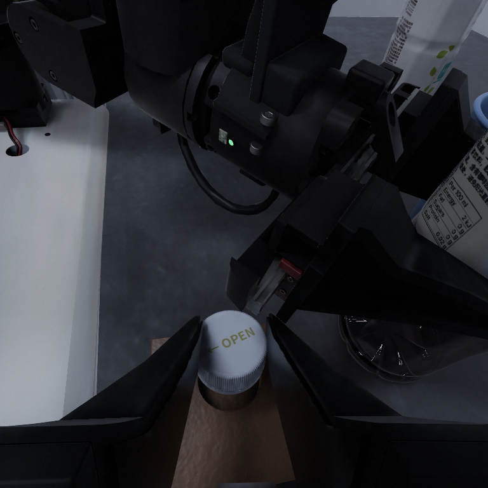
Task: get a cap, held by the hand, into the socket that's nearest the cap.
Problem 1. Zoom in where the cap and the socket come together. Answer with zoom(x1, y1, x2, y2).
zoom(140, 310, 280, 450)
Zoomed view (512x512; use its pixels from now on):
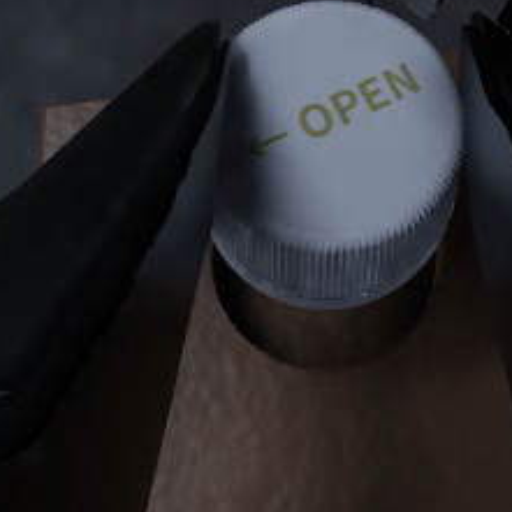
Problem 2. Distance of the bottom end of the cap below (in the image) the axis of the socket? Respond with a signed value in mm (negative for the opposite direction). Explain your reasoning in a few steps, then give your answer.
Lower end at (328,176), socket at (326,233)
Gap along the axis ≈ 25.6 mm
Pushed straight in, it lands at (323,225)
Its miss has a component of 7.9 px toward the top of the picture
Scale that way ≈ 7.8 px/mm
Offset = 7.9 / 7.8 = 1.0 mm
Answer: -1.0
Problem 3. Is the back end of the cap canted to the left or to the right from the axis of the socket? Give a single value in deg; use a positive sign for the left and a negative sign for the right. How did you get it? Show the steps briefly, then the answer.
Lower end at (328,176)
10 mm back along its center line: (330,133)
If it were straight, that would be at (330,152)
The difference has a component of 0.7 px to the left
At about 8.95 px/mm, that's 0.7 / 8.95 = 0.1 mm
Its back end leans asin(0.1 / 10) = 1° that way, so its lower end points to the right
Answer: 1
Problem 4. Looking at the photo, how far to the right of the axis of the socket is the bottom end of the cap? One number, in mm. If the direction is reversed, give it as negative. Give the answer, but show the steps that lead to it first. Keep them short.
Lower end at (328,176), socket at (326,233)
Gap along the axis ≈ 25.6 mm
Pushed straight in, it lands at (323,225)
Its miss has a component of 3.5 px to the left
Scale that way ≈ 7.21 px/mm
Offset = 3.5 / 7.21 = 0.5 mm
Answer: -0.5
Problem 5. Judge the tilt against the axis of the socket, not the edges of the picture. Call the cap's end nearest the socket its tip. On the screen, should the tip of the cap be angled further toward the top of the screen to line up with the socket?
Yes
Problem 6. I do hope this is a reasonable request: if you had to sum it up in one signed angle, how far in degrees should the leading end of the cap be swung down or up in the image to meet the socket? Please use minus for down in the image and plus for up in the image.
+12°
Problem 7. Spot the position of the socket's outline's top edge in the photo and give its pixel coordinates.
(330,114)
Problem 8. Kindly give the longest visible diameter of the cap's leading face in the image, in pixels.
253
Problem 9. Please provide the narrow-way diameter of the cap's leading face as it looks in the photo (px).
245
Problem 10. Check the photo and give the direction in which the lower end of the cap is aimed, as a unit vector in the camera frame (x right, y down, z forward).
[-0.06, 0.75, 0.66]
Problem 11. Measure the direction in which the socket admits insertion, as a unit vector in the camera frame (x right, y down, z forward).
[-0.07, 0.60, 0.80]
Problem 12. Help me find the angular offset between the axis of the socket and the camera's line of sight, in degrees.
12
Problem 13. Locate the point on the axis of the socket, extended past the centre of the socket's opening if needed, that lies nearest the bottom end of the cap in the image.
(332,185)
